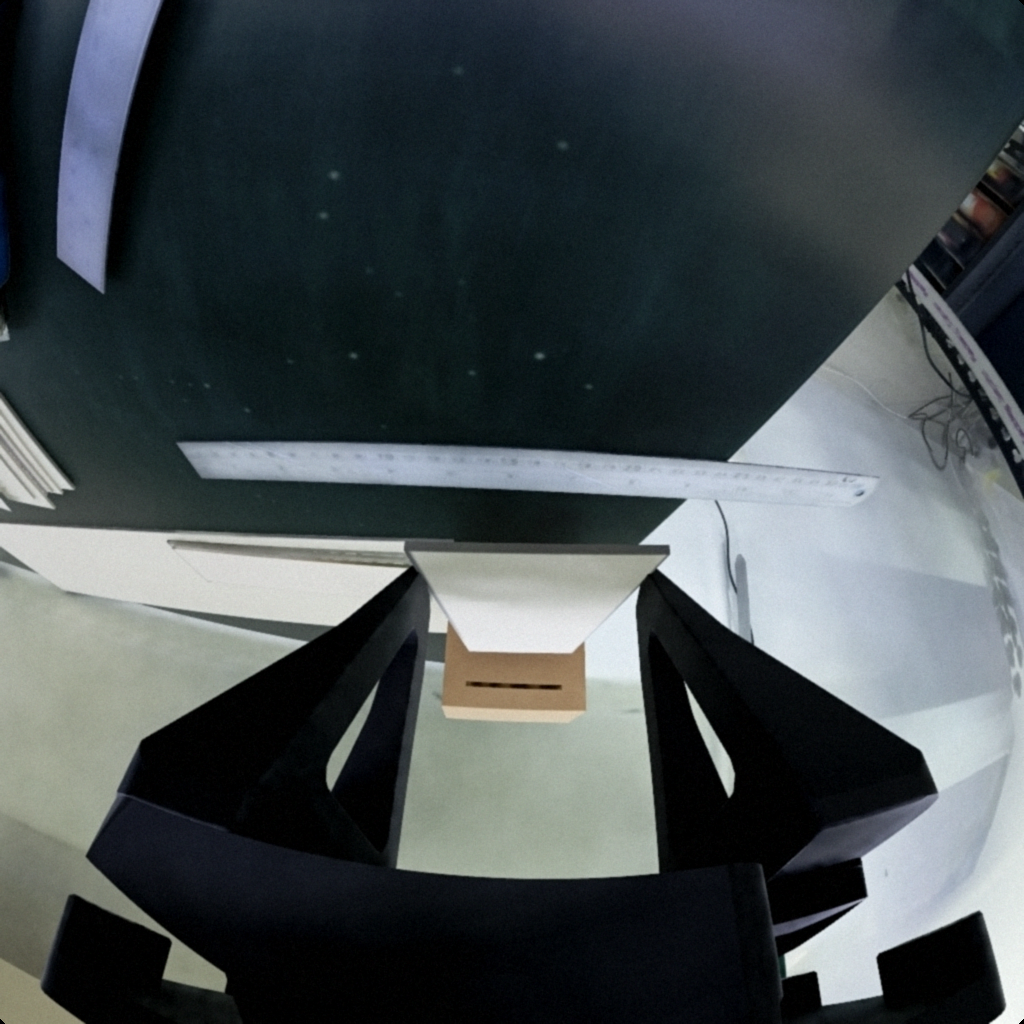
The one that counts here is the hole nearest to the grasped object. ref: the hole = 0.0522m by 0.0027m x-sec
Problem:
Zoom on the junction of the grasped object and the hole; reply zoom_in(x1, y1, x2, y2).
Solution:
zoom_in(310, 400, 710, 800)
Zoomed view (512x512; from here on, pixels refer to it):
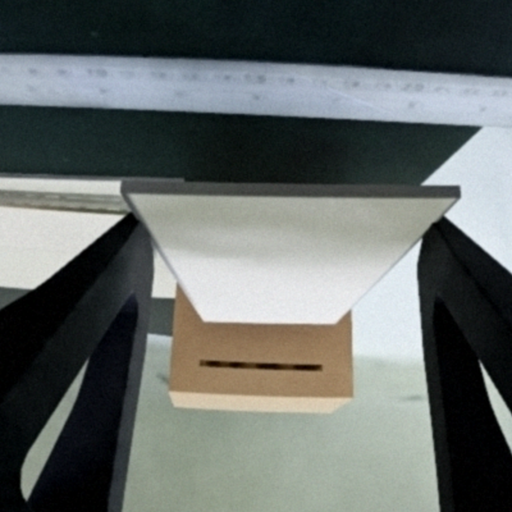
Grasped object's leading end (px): [269, 321]
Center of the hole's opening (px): [261, 366]
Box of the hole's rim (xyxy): [198, 359, 322, 371]
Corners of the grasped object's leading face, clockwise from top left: [204, 316], [335, 319], [335, 324], [204, 321]
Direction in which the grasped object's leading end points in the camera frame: [0.00, 0.39, 0.92]
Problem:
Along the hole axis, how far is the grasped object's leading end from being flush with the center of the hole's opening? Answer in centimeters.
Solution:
Unclear from nearly end-on: about 0.00 to 2.80 cm. A look from the side would settle it.
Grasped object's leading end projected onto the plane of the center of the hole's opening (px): [264, 335]
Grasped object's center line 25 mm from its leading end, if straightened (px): [276, 303]
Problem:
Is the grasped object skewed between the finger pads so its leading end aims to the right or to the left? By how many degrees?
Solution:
2.3 degrees left
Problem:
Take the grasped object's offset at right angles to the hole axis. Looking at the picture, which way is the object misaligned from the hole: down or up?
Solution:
Up
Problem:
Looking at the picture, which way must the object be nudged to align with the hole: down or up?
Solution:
Down
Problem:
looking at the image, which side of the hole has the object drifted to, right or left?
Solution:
right
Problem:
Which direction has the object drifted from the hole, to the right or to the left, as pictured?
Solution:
It has drifted to the right.
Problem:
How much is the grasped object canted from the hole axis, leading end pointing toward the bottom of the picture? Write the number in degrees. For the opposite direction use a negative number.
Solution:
-8.2
